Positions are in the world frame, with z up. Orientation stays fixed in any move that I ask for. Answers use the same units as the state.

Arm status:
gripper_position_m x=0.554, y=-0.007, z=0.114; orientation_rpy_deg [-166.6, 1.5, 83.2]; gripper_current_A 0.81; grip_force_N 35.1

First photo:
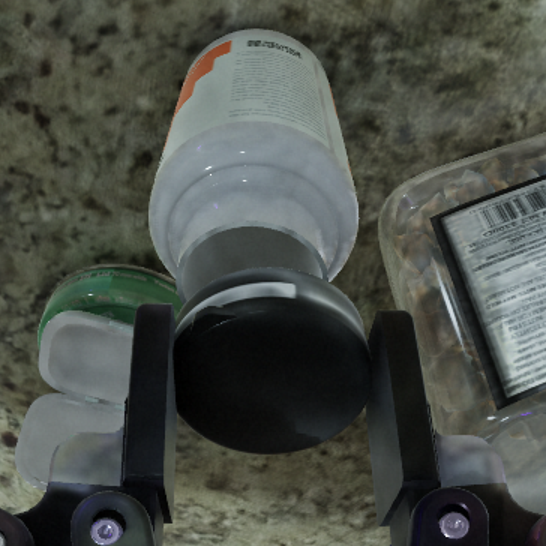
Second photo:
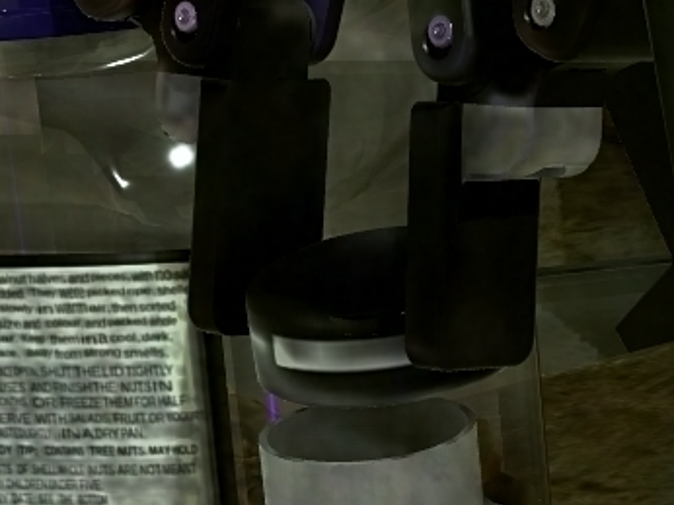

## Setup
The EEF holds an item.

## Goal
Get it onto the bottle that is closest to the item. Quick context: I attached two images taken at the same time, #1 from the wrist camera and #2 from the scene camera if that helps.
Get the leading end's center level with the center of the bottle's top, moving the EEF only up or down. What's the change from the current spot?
x=0.000, y=0.000, z=-0.007

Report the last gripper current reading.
0.81 A
